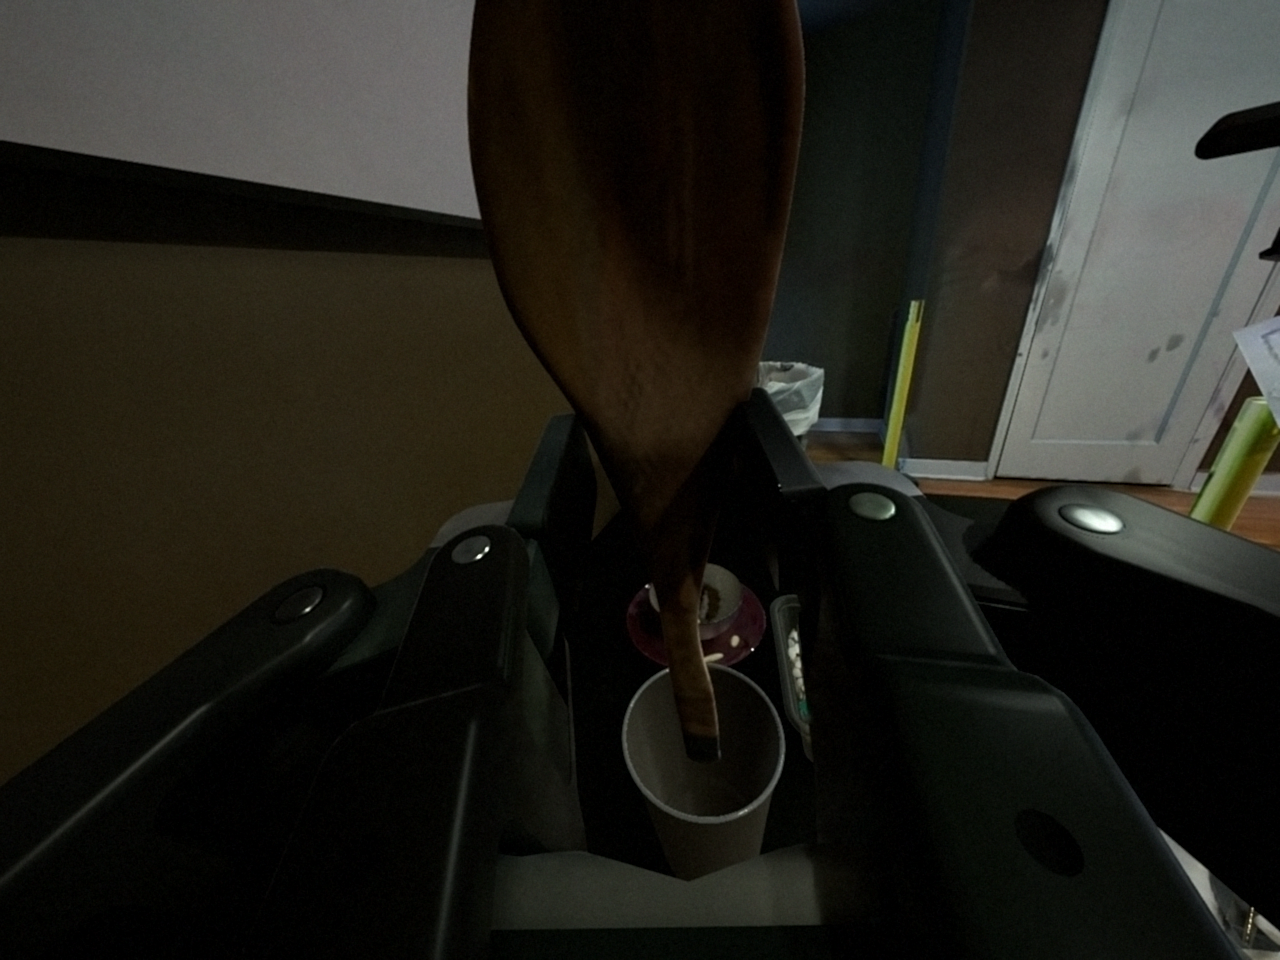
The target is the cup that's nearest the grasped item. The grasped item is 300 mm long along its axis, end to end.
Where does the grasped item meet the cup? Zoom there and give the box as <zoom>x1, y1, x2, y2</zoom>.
<zoom>520, 430, 1050, 960</zoom>
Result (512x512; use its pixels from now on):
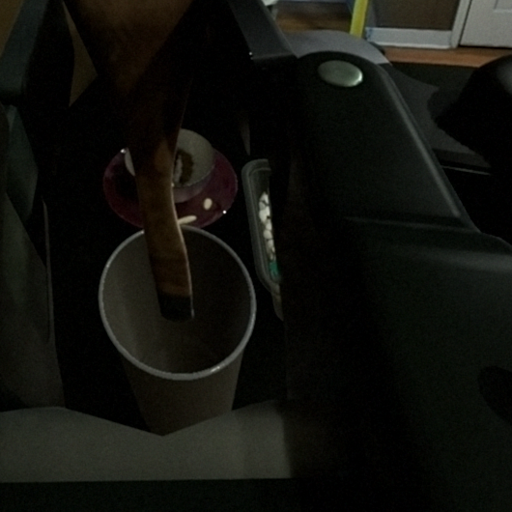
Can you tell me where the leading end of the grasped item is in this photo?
[179, 317]
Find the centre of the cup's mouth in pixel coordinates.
[174, 287]
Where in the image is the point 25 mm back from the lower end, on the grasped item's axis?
[177, 303]
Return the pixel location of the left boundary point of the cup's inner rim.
[101, 288]
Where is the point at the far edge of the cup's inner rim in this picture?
[169, 226]
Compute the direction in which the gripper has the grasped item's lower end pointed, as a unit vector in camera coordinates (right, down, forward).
[0.14, 0.76, 0.63]
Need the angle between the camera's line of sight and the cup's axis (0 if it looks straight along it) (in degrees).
34
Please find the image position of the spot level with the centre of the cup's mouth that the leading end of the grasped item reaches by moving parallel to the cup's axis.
[179, 318]
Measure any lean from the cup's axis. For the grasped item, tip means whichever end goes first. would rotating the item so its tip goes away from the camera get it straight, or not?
no
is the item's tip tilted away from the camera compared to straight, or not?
yes
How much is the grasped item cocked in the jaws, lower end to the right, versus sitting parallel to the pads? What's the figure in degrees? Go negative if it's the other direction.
0
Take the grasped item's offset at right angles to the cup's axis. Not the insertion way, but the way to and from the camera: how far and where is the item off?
19.0 mm too close to the camera
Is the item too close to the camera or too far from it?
Too close
